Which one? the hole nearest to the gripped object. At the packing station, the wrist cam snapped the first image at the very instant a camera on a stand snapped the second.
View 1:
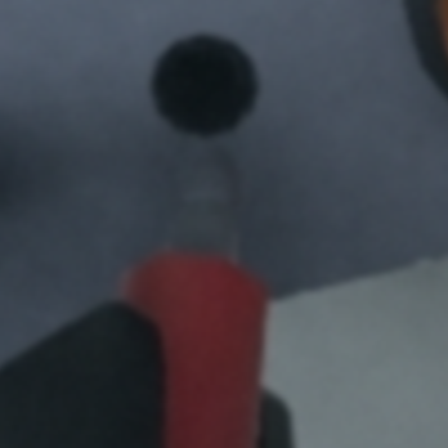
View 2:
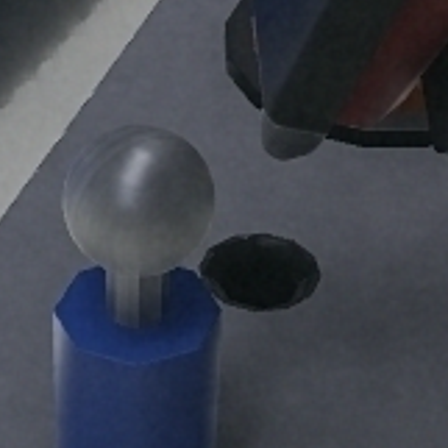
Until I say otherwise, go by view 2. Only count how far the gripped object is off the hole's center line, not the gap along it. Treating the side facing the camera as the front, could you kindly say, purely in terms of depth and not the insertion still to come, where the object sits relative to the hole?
Behind it
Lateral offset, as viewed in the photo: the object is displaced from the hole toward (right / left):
Right
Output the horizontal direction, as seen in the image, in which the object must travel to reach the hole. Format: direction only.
left
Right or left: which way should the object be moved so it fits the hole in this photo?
left
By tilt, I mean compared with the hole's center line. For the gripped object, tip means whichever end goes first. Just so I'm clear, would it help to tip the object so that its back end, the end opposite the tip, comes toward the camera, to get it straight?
No
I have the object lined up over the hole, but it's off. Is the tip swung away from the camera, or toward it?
Away from the camera.
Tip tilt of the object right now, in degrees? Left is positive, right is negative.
+19°
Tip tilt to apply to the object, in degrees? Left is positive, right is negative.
-19°
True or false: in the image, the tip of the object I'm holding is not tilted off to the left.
False
